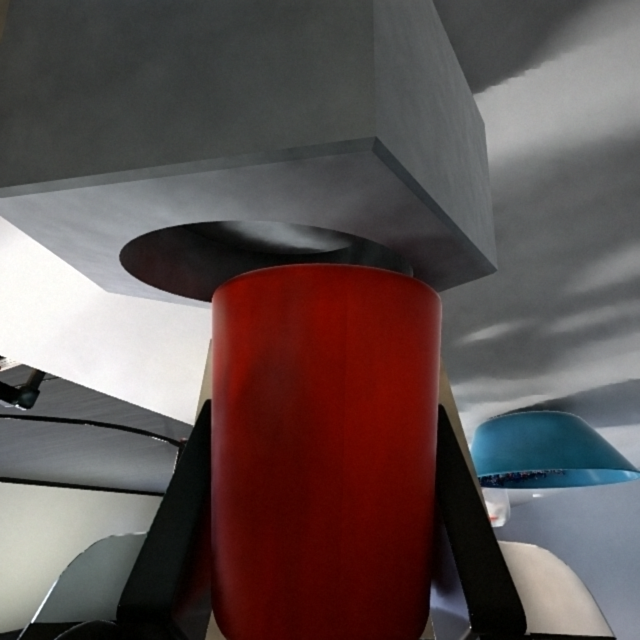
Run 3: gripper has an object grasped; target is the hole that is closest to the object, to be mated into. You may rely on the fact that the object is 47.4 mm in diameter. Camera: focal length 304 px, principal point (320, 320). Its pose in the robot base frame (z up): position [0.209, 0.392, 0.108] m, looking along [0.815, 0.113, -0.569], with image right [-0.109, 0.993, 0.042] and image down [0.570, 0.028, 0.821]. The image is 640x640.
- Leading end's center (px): (326, 304)
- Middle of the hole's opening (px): (275, 284)
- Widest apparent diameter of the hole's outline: 293 px
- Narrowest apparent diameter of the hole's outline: 88 px
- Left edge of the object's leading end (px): (217, 300)
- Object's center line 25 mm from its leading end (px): (323, 423)
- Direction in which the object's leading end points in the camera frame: [0.02, -0.97, 0.23]
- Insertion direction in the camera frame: [0.01, -0.99, 0.16]
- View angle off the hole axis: 74°
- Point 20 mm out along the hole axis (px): (272, 384)
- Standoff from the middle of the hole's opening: 0.28 cm
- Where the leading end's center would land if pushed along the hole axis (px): (326, 292)
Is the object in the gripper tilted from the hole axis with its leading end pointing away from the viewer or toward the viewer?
Away
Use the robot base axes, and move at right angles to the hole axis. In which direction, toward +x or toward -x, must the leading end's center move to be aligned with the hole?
-x
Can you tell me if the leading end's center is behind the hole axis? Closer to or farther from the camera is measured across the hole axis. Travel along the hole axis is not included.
Yes
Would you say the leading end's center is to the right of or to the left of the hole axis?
Right
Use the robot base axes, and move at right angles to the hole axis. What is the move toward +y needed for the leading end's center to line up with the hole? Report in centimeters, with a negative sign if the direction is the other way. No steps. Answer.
-1.10
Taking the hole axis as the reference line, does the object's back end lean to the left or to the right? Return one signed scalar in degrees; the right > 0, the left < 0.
-1
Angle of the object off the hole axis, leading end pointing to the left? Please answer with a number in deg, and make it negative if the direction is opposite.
-1
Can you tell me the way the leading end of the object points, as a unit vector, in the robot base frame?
[-0.37, 0.02, -0.93]
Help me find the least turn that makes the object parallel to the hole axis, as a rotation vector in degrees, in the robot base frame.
[-1, 4, 1]
